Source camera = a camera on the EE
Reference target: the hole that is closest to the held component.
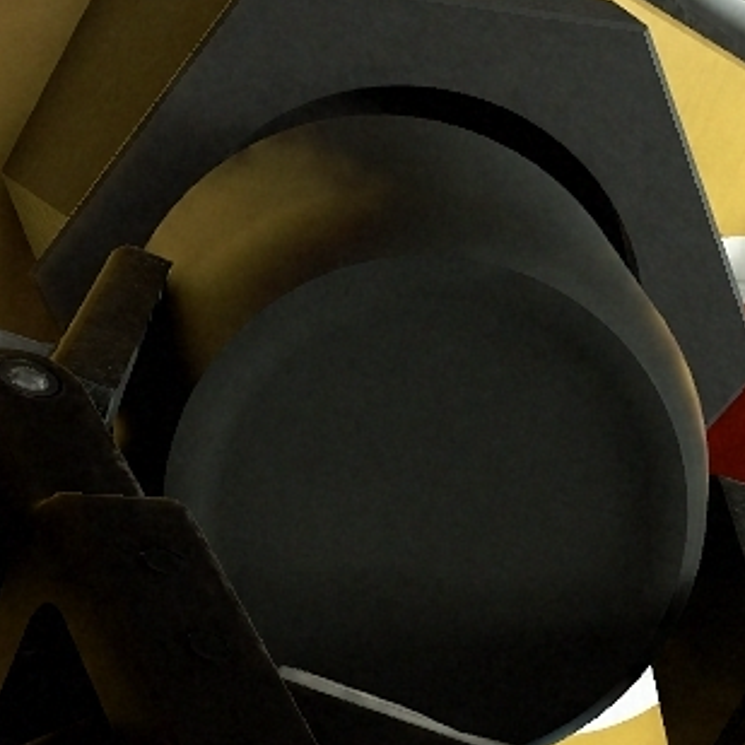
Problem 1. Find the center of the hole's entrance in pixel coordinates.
(405,321)
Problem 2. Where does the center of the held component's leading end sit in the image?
(385,380)
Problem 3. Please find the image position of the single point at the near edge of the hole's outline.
(390,81)
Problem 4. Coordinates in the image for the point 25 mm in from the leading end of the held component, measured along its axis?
(396,416)
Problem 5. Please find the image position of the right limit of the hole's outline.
(646,306)
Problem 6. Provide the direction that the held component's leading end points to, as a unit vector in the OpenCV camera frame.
[-0.10, -0.12, 0.99]
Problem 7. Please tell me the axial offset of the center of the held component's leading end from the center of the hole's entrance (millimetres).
28 mm
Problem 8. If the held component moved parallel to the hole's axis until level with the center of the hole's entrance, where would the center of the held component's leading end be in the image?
(382,319)
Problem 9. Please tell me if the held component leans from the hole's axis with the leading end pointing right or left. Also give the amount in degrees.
left, 3 degrees
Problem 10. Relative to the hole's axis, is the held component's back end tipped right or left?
right
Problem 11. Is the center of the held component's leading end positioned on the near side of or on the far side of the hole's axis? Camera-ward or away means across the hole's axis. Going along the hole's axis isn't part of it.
near side
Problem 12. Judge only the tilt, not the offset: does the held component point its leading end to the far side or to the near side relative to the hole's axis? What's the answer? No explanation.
far side
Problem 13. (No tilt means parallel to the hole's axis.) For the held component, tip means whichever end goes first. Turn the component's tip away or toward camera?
toward
